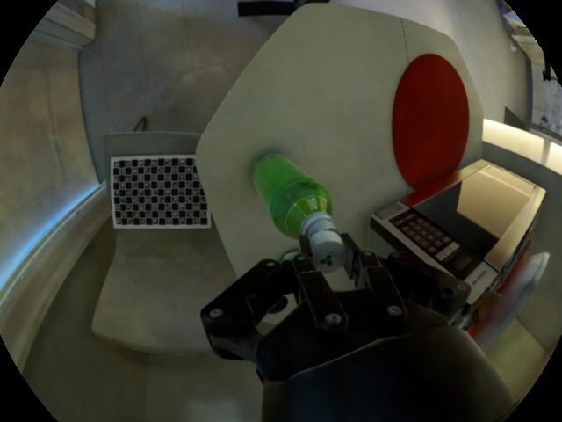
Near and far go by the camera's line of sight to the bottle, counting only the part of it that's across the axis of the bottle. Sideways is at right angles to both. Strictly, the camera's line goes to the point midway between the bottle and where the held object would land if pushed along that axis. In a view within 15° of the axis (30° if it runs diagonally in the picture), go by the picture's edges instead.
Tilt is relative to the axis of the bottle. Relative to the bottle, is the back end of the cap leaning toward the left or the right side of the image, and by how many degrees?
Toward the left side, 9.3 degrees
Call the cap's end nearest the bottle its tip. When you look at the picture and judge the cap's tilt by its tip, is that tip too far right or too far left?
The tip is too far right.
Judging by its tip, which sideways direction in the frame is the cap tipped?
Right
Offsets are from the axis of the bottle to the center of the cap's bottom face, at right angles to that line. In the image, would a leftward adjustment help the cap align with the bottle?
No
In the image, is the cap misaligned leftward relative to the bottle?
Yes
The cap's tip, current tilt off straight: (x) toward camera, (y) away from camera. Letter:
y
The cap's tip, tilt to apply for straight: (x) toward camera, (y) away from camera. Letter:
x
